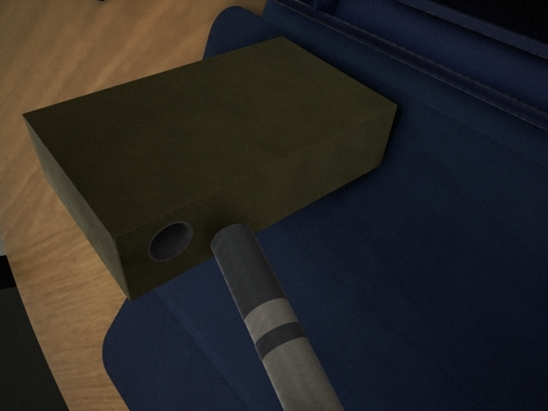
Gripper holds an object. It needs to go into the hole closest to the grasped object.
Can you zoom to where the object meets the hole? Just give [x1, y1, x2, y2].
[90, 130, 360, 400]
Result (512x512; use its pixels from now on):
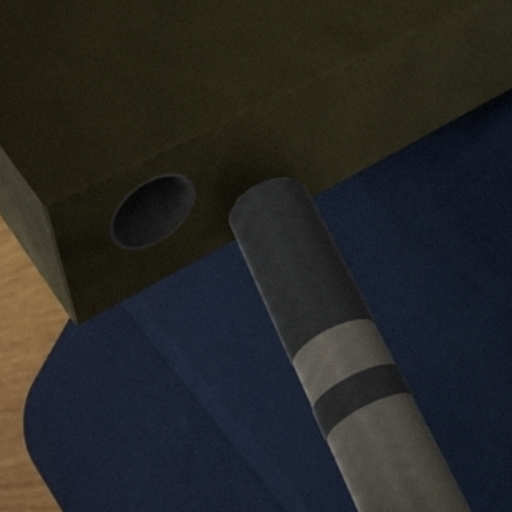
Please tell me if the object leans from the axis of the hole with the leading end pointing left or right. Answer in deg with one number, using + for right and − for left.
15.3
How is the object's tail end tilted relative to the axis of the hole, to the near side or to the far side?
Far side
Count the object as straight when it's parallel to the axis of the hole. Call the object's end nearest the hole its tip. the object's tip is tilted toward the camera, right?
yes
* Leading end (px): (266, 201)
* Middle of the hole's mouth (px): (153, 212)
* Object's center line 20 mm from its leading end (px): (342, 362)
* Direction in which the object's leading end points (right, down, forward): [-0.42, -0.74, 0.53]
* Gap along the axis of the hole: 8.0 mm
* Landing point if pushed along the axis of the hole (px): (225, 158)
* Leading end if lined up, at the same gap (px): (192, 258)
